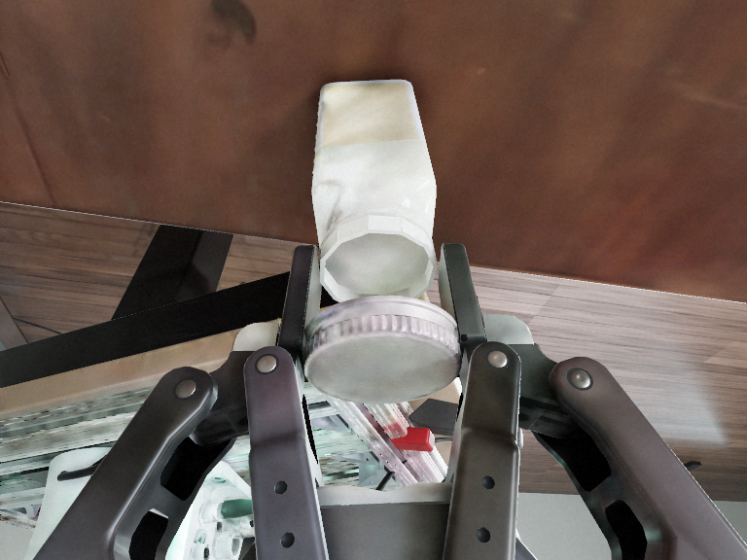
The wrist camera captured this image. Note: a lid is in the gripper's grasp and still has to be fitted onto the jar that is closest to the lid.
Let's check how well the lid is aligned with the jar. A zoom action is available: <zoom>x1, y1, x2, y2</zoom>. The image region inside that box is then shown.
<zoom>270, 190, 510, 430</zoom>
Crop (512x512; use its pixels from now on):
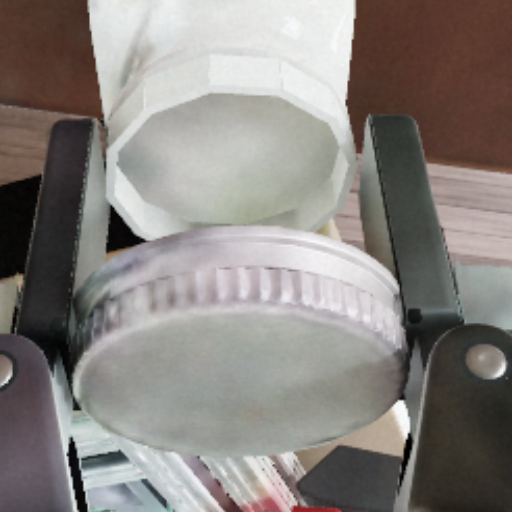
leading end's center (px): (236, 322)
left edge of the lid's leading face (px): (69, 331)
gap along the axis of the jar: 26 mm
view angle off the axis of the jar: 46°
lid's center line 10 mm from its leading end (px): (240, 391)
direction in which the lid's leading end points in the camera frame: [-0.03, -0.78, 0.63]
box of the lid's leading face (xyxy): [68, 222, 404, 397]
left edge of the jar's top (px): (104, 188)
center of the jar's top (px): (230, 180)
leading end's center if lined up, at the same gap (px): (239, 321)
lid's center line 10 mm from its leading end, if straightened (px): (240, 388)
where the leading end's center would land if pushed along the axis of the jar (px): (228, 181)
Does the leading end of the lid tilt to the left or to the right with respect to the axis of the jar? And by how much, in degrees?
0°
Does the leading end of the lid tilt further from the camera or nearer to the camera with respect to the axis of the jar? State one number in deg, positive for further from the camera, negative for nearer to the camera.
-4
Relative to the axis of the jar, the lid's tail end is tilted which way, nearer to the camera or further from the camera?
further
